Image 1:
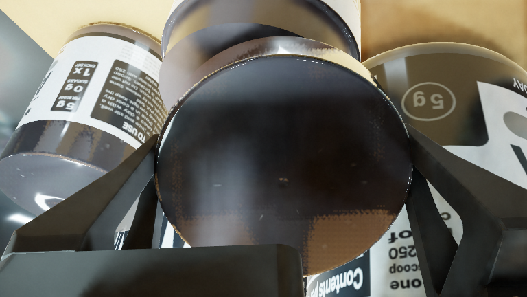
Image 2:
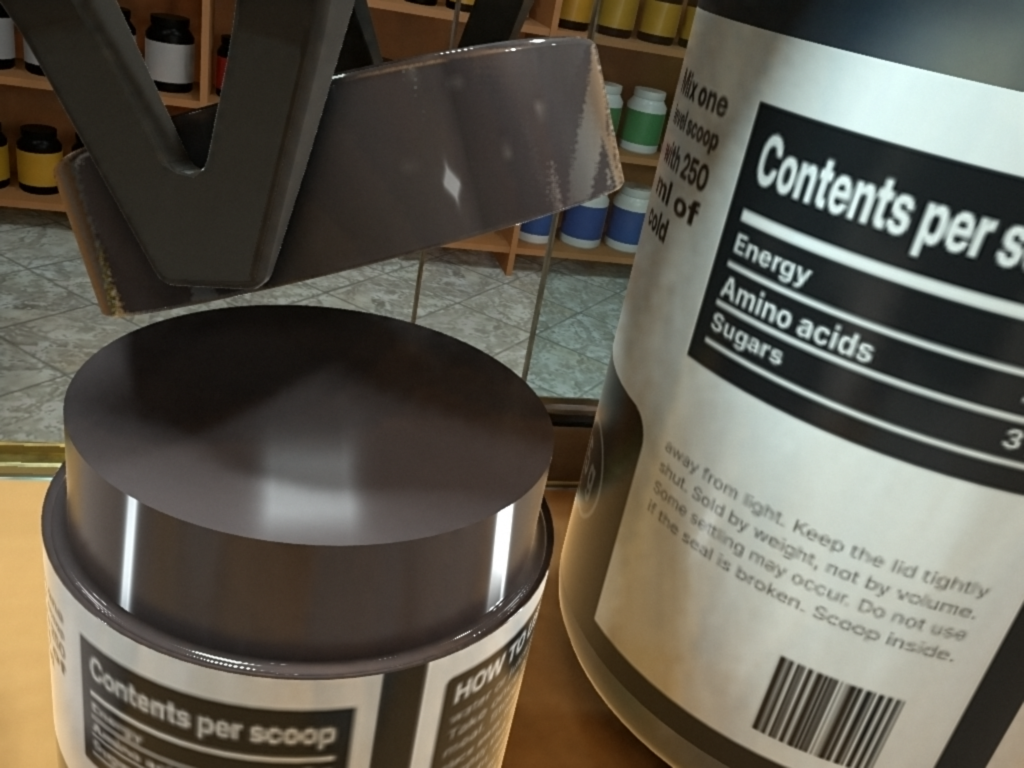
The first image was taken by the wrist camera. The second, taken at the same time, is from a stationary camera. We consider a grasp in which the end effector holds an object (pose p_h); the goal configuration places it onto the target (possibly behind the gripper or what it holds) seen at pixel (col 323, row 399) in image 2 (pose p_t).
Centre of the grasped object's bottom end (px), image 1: [280, 150]
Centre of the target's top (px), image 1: [253, 100]
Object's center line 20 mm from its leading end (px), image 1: [282, 176]
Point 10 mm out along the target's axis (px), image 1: [250, 118]
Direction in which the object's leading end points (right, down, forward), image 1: [0.00, -0.46, 0.89]
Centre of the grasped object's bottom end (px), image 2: [371, 244]
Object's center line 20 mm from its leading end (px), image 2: [340, 132]
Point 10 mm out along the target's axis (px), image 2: [328, 349]
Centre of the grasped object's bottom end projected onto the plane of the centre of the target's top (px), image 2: [357, 369]
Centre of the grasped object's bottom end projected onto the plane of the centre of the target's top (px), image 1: [286, 104]
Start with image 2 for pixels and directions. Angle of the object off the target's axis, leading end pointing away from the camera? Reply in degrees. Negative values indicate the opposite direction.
-16
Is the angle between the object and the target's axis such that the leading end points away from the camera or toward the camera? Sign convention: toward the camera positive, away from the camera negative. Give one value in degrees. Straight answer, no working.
16
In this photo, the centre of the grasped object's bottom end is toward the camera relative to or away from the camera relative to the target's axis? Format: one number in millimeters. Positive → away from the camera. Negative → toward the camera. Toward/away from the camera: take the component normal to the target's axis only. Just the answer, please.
13.2
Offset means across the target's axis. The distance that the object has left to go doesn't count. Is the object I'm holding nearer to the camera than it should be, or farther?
It's farther than it should be.
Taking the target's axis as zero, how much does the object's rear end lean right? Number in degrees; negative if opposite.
-21
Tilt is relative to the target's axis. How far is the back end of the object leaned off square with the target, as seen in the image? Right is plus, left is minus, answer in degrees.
-21°
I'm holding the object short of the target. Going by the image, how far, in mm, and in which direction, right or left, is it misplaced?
5.4 mm, right
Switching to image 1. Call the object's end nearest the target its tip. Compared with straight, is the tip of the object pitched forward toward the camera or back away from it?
The tip is pitched back away from the camera.
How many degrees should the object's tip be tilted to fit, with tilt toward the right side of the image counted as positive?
4°
